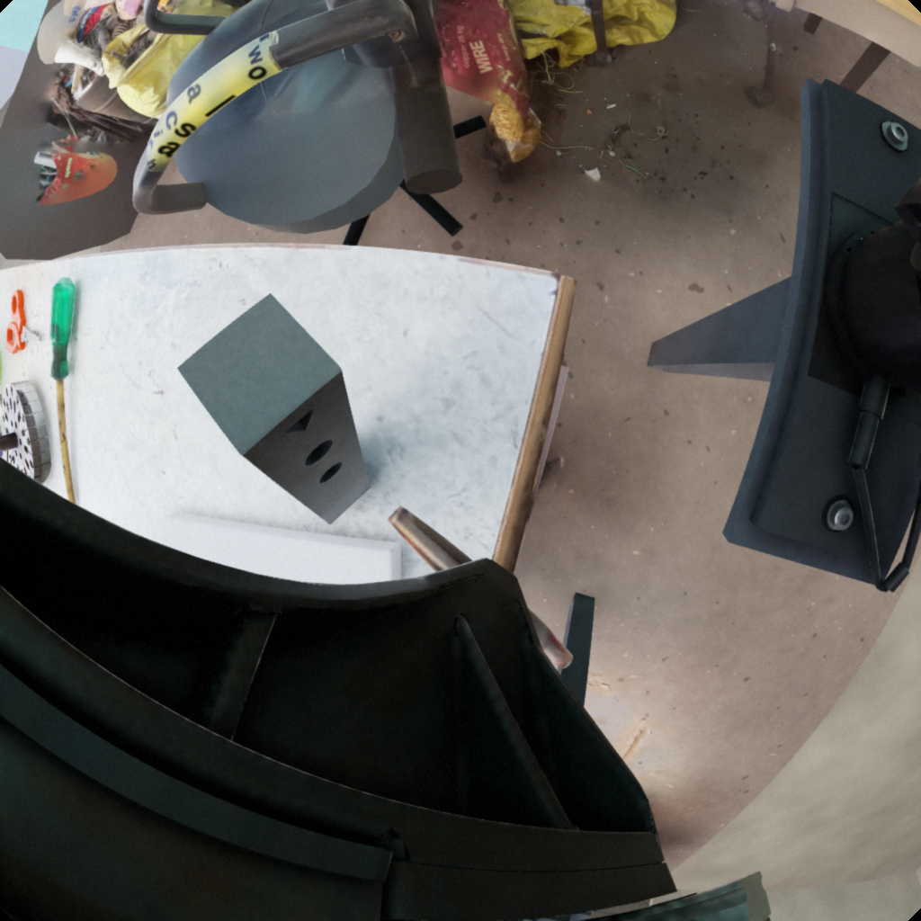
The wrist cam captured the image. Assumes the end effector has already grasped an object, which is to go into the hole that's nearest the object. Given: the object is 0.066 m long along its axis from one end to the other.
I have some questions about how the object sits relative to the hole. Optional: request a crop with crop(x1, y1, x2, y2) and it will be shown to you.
crop(270, 420, 510, 660)
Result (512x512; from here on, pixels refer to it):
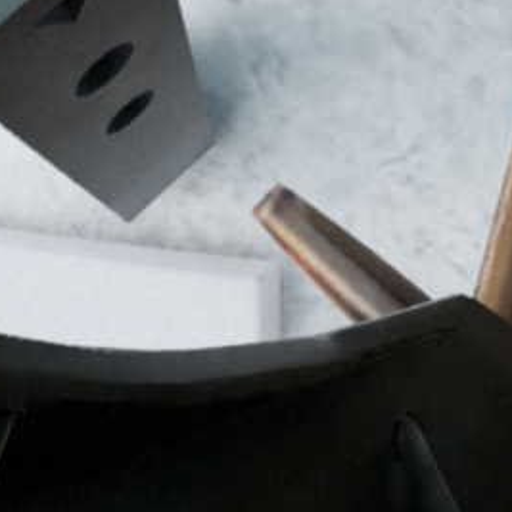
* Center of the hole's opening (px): x=104, y=69
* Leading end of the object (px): x=264, y=196
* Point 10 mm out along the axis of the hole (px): x=155, y=126
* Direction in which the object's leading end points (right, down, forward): [-0.73, -0.68, -0.06]
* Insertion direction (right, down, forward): [-0.70, -0.71, 0.08]
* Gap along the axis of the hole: 25.9 mm
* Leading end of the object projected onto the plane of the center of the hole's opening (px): x=124, y=45
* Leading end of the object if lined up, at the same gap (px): x=241, y=219
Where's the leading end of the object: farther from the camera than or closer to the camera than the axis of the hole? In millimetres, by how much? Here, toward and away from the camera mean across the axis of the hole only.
2.0 mm closer
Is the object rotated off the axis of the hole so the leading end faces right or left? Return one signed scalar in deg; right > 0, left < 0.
-4
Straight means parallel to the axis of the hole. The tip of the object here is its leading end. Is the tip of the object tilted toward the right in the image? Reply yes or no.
no
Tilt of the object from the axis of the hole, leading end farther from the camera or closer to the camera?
Closer
